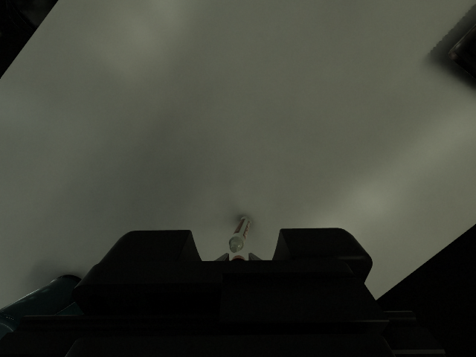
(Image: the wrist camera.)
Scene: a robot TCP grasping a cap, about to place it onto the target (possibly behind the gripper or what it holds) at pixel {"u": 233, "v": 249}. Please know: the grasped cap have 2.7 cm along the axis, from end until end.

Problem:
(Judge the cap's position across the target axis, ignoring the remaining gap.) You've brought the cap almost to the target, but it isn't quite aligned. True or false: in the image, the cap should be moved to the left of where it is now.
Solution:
True

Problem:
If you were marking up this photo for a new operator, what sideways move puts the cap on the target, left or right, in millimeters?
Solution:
Left, 8.5 mm

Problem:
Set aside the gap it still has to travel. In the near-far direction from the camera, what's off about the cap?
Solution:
It's too far from the camera.
